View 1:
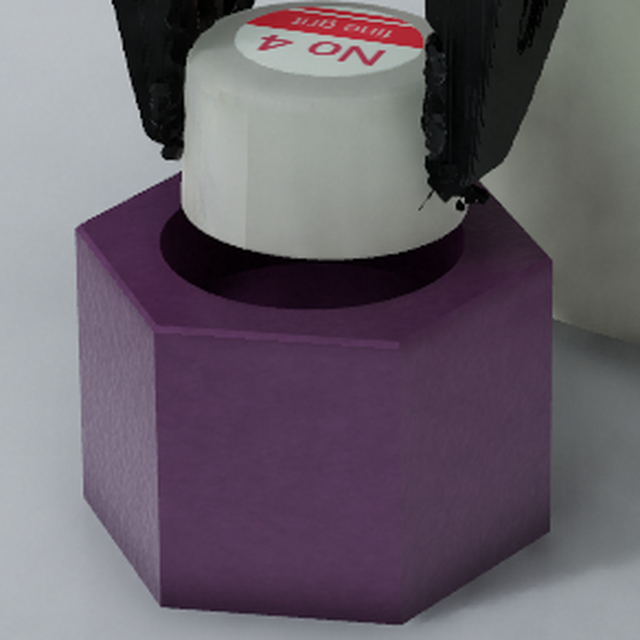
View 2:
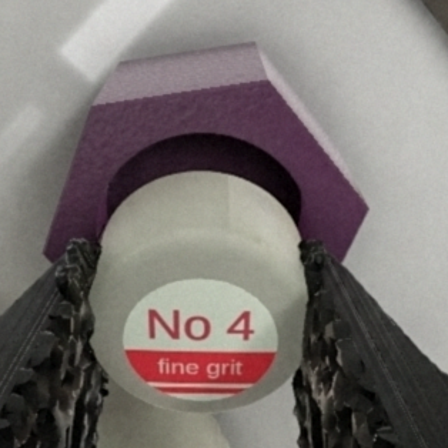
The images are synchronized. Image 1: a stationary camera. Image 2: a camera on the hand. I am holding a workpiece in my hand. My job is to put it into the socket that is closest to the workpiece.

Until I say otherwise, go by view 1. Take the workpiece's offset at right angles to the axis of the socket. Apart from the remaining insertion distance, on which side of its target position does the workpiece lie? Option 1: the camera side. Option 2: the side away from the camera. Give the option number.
2
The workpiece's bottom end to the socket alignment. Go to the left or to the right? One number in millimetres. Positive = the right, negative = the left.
-1.3
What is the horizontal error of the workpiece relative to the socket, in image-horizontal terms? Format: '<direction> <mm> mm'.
right 1.3 mm
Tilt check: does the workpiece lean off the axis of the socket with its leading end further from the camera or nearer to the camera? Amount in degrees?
3.4° nearer
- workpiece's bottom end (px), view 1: (324, 204)
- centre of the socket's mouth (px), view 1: (312, 239)
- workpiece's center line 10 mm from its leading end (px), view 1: (326, 116)
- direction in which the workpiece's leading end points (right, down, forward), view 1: [-0.03, 0.92, 0.40]
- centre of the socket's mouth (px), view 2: (202, 235)
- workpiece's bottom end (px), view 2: (201, 263)
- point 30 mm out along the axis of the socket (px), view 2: (200, 347)
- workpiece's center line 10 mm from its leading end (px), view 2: (200, 300)
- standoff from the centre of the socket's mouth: 2.6 mm
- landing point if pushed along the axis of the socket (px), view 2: (201, 255)
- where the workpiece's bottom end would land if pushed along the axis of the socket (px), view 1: (324, 226)
